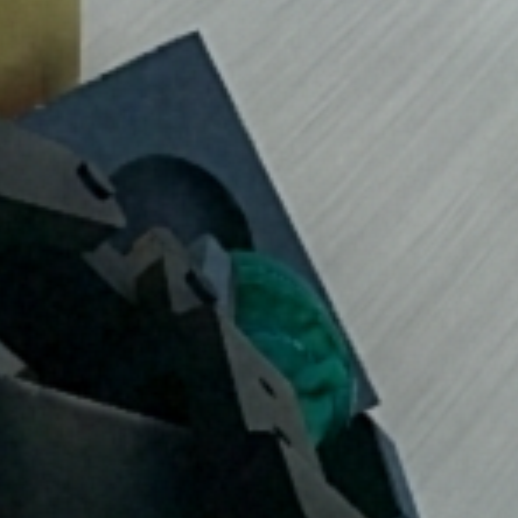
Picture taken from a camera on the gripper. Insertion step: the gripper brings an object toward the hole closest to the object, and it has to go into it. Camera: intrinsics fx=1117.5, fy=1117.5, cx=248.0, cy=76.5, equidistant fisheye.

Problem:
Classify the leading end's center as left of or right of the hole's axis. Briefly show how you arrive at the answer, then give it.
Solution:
Leading end at [251, 346], hole at [171, 246]
Gap along the axis ≈ 33.5 mm
Pushed straight in, it lands at [227, 306]
Its miss has a component of 56.2 px right
Scale that way ≈ 4.93 px/mm
Offset = 56.2 / 4.93 = 11.4 mm
Final answer: right

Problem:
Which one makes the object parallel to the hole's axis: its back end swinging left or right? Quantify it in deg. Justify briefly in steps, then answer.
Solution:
Leading end at [251, 346]
10 mm back along its center line: [256, 359]
If it were straight, that would be at [260, 361]
The difference has a component of 4.3 px left
At about 5.99 px/mm, that's 4.3 / 5.99 = 0.7 mm
Its back end leans asin(0.7 / 10) = 4° that way, so its leading end points right
Final answer: right, 4°

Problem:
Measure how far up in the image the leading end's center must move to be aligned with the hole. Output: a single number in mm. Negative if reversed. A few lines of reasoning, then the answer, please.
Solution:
Leading end at [251, 346], hole at [171, 246]
Gap along the axis ≈ 33.5 mm
Pushed straight in, it lands at [227, 306]
Its miss has a component of 61.2 px down in the image
Scale that way ≈ 4.85 px/mm
Offset = 61.2 / 4.85 = 12.6 mm
Final answer: +12.6
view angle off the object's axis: 13°
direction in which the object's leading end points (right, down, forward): [-0.07, 0.02, 1.00]
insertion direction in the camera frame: [-0.14, -0.01, 0.99]
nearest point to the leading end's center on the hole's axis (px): [185, 277]
